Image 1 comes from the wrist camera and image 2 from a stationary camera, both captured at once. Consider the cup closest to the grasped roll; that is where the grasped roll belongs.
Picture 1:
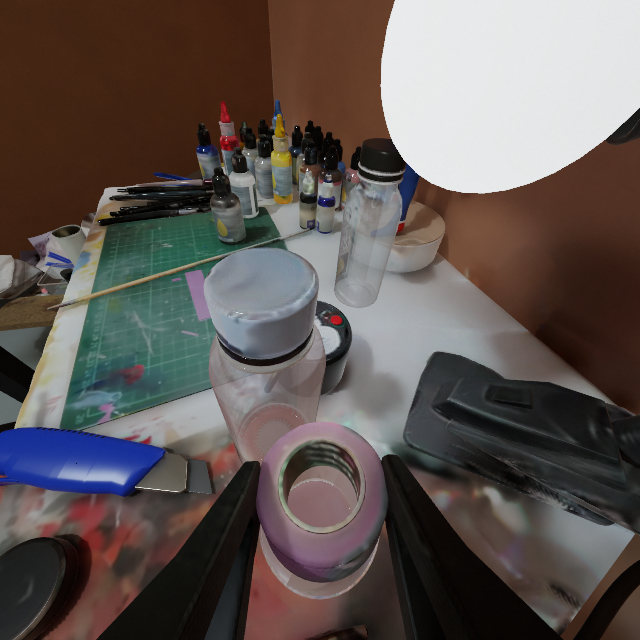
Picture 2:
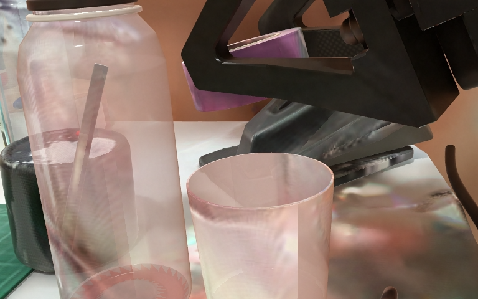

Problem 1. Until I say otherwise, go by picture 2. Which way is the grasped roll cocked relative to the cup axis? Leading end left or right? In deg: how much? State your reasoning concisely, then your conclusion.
Leading end at (254, 92)
10 mm back along its center line: (246, 64)
If it were straight, that would be at (252, 63)
The difference has a component of 6.1 px left
At about 2.89 px/mm, that's 6.1 / 2.89 = 2.1 mm
Its tail end leans asin(2.1 / 10) = 12° that way, so its leading end points right
So: right, 12°

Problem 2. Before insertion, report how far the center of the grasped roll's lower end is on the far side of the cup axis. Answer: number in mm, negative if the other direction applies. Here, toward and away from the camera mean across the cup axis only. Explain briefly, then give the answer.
Leading end at (254, 92), cup at (259, 177)
Gap along the axis ≈ 32.6 mm
Pushed straight in, it lands at (259, 178)
Its miss has a component of 1.1 px to the near side
Scale that way ≈ 1.01 px/mm
Offset = 1.1 / 1.01 = 1.1 mm
So: -1.1

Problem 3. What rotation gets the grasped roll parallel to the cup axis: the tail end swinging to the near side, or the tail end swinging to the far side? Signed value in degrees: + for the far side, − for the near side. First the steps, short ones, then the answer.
Leading end at (254, 92)
10 mm back along its center line: (246, 64)
If it were straight, that would be at (252, 63)
The difference has a component of 0.3 px to the far side
At about 0.48 px/mm, that's 0.3 / 0.48 = 0.6 mm
Its tail end leans asin(0.6 / 10) = 3° that way, so its leading end points to the near side
So: -3
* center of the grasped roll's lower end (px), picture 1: (322, 501)
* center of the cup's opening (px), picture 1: (320, 512)
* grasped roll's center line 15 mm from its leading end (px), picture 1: (321, 482)
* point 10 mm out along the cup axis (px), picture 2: (258, 151)
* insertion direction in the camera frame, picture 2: [0.07, 0.94, 0.32]
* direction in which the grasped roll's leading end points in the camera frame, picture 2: [0.28, 0.93, 0.25]
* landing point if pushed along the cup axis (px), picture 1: (318, 513)
